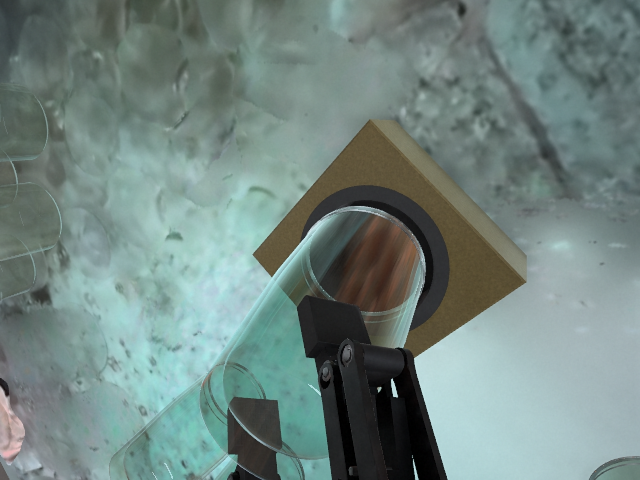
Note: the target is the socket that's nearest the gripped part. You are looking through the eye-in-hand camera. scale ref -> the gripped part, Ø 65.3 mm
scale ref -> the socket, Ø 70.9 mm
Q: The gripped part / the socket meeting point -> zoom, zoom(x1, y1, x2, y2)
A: zoom(90, 110, 460, 480)
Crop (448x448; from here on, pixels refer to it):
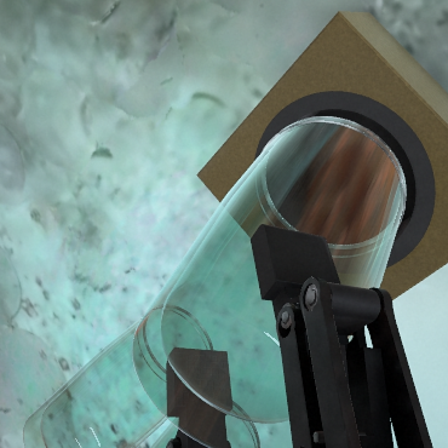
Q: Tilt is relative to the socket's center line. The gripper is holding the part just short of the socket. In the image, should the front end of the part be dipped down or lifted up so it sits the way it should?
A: down
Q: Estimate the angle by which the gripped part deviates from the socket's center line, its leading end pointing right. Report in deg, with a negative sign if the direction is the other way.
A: -5.8
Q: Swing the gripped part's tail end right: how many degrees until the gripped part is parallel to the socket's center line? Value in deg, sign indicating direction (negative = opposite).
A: -5.8
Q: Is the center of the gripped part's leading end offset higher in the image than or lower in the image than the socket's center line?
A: higher
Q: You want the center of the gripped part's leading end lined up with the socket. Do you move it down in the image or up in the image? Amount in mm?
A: down, 3.9 mm
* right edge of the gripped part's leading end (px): (406, 192)
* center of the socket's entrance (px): (337, 186)
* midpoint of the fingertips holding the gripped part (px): (237, 313)
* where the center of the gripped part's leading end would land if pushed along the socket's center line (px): (339, 178)
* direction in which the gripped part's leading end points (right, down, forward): [0.34, -0.41, 0.85]
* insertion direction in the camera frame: [0.44, -0.24, 0.87]
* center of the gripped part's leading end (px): (330, 185)
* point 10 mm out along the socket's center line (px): (329, 192)
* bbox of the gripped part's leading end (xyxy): [261, 115, 406, 247]
